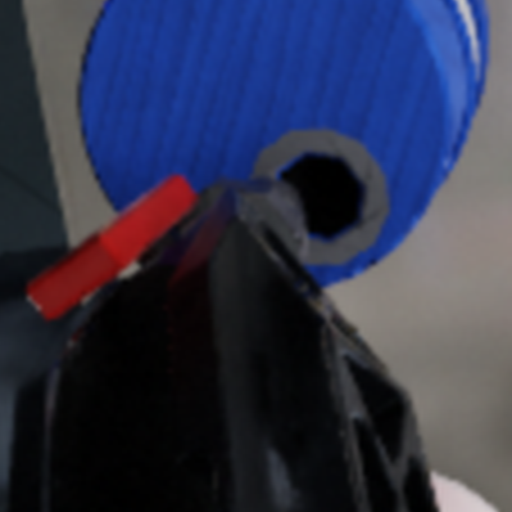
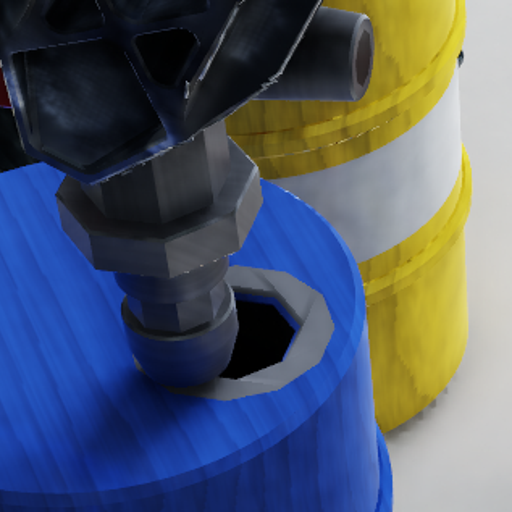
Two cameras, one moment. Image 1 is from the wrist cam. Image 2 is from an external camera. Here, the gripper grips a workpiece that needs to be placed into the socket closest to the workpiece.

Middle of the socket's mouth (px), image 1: [317, 197]
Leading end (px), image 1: [273, 207]
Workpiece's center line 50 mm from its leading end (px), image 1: [172, 321]
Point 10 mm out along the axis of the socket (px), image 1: [304, 216]
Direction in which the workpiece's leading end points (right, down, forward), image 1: [0.13, -0.17, 0.98]
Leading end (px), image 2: [186, 359]
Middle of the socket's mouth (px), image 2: [230, 331]
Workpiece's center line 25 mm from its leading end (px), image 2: [155, 170]
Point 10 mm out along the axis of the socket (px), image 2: [221, 258]
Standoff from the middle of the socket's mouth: 1.0 mm
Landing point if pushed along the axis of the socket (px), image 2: [187, 366]
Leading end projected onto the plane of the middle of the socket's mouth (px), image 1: [274, 205]
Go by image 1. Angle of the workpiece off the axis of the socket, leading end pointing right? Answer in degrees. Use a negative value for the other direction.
1
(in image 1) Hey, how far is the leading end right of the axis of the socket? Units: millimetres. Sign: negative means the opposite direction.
-6.9
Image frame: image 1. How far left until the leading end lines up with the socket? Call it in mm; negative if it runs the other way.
-6.9
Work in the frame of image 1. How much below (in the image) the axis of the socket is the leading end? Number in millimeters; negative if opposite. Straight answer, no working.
1.6
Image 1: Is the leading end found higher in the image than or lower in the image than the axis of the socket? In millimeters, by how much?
Lower, 1.6 mm
